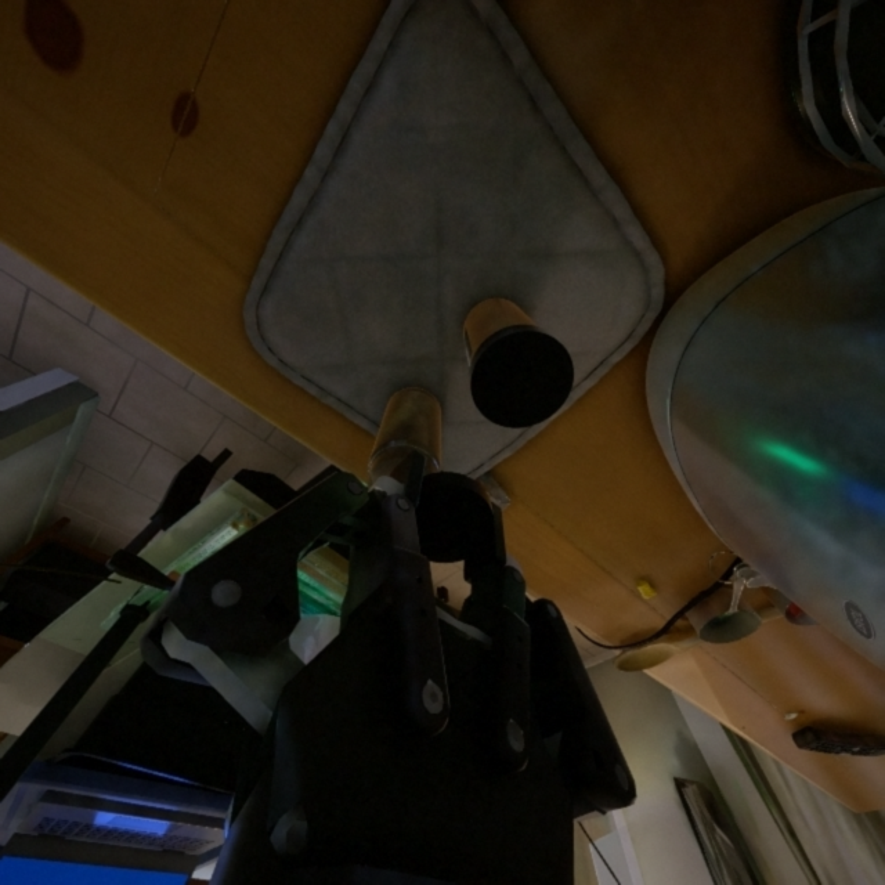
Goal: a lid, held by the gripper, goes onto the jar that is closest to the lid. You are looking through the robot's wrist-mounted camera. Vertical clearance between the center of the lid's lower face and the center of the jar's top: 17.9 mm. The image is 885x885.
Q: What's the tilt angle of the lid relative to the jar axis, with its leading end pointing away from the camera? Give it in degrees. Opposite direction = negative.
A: 7

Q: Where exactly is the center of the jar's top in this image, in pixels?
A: x=402, y=486

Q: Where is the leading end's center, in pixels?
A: x=445, y=511

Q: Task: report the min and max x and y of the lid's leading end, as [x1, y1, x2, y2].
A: [398, 471, 491, 547]

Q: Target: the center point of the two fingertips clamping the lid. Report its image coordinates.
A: x=446, y=489

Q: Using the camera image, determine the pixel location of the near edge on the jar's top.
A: x=403, y=457

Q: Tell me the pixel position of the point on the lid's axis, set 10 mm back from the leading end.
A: x=445, y=525

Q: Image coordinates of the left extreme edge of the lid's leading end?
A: x=398, y=509

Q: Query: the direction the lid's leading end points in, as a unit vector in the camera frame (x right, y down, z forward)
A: [-0.02, -0.42, 0.91]
